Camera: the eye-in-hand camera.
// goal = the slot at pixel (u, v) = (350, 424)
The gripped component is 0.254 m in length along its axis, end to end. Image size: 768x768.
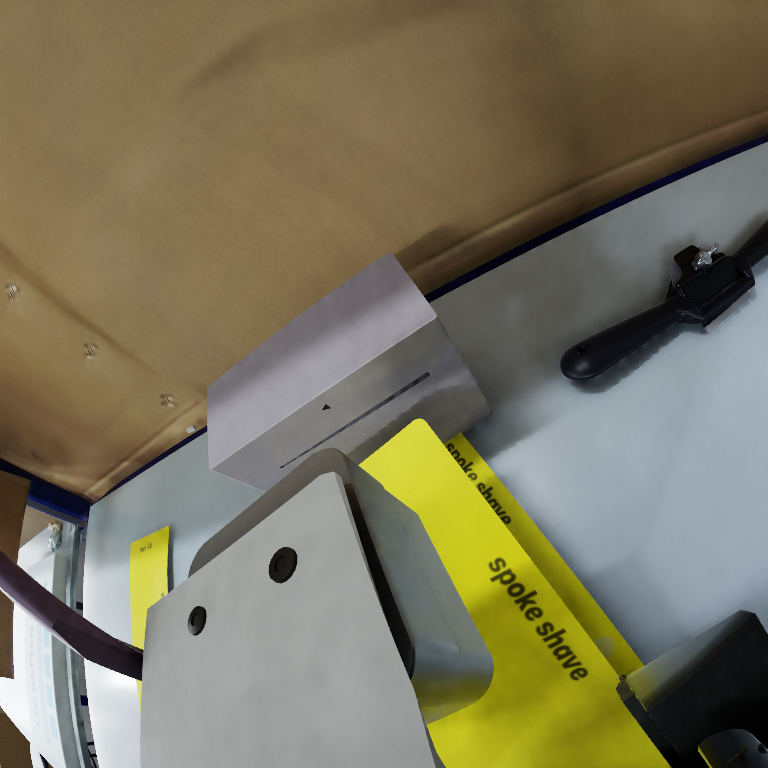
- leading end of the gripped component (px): x=344, y=476
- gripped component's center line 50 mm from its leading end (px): x=414, y=588
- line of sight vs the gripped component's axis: 67°
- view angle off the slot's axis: 54°
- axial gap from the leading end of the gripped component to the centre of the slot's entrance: 19.7 mm
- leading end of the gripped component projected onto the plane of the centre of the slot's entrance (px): x=332, y=436

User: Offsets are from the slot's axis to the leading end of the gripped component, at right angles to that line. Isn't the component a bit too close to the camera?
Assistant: No

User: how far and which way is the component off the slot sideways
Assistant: 8.3 mm left

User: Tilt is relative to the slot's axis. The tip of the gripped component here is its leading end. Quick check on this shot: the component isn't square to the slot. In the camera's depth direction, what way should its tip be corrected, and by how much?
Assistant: Away from the camera, 5°

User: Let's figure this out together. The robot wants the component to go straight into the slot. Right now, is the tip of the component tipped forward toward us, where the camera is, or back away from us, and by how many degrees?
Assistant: Forward toward us, 5 degrees.

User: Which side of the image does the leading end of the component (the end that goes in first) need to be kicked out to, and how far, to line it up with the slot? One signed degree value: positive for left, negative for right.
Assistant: -12°
